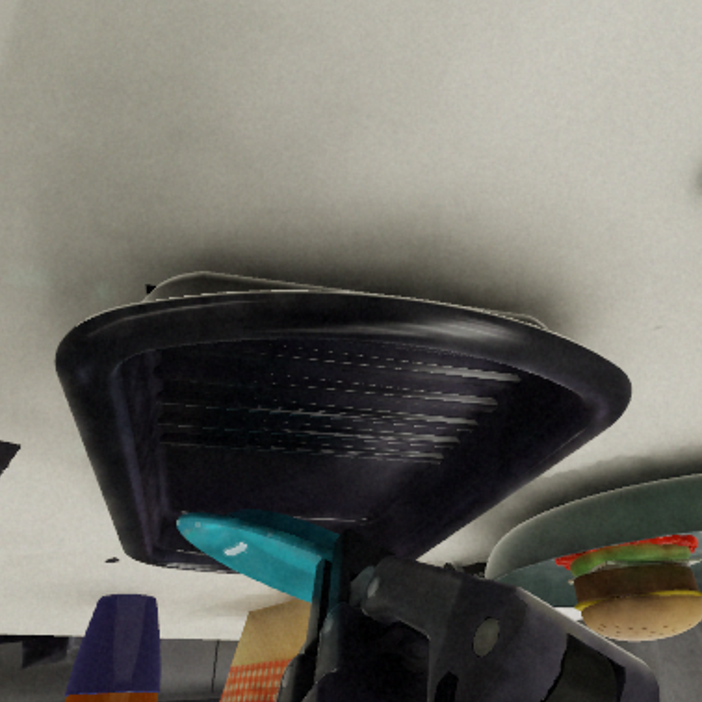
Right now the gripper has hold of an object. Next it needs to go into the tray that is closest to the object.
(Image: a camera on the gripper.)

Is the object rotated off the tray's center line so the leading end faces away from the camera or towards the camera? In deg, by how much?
1 degree away
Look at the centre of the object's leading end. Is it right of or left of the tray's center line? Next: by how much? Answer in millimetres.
0.5 mm right
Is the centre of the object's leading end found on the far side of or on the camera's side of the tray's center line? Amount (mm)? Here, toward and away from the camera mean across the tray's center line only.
Unclear from this view: probably between 4.0 mm to the camera's side and 7.0 mm to the far side. I'd look again from closer, or from another side.
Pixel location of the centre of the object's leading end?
(310, 547)
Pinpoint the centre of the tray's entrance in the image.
(309, 508)
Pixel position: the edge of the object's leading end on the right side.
(393, 578)
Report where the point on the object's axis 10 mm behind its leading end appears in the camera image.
(301, 572)
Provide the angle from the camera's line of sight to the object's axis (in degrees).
76
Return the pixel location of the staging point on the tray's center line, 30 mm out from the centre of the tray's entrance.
(309, 588)
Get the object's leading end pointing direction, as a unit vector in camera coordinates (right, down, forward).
[0.32, -0.79, 0.52]
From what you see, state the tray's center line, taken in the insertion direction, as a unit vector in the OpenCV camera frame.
[-0.04, -0.86, 0.50]
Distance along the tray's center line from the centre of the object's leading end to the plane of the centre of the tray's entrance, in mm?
14.7 mm
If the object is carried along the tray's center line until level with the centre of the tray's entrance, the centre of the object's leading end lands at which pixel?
(311, 510)
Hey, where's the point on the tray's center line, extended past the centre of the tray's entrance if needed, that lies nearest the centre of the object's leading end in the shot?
(309, 546)
